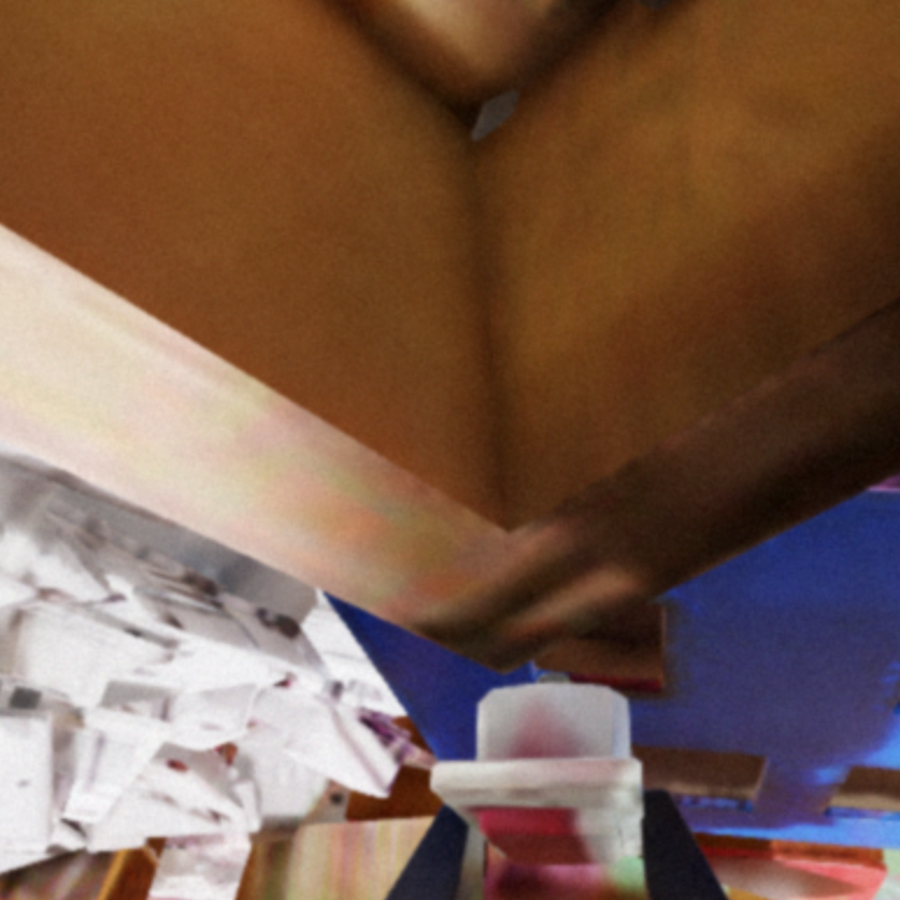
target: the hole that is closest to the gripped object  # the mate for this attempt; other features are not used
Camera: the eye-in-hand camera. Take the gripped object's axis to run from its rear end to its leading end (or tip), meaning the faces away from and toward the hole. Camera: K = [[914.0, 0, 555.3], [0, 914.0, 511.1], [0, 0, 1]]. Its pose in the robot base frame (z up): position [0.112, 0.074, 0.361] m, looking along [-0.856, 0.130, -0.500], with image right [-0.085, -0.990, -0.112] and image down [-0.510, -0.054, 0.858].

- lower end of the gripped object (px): (557, 691)
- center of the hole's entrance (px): (592, 647)
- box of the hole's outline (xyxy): [507, 593, 664, 691]
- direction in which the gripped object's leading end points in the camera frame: [-0.01, -0.88, 0.47]
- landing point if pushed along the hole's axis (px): (561, 655)
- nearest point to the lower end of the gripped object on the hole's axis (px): (588, 684)
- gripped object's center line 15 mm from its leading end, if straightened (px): (545, 796)

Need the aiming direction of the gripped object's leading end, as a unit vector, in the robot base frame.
[0.05, 0.12, -0.99]

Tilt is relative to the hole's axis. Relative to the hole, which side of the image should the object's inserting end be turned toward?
Right

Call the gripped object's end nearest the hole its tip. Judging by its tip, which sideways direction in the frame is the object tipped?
Left

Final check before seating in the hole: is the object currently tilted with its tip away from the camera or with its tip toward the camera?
It is tilted with its tip 2° toward the camera.

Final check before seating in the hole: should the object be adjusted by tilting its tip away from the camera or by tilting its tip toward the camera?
It should be adjusted by tilting its tip 2° away from the camera.

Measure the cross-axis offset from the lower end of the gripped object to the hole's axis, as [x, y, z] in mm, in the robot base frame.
[3.8, -4.8, 0.0]

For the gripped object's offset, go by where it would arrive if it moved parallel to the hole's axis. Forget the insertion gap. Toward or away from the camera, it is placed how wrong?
Too far away from the camera

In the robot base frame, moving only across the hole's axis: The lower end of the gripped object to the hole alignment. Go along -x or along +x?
+x
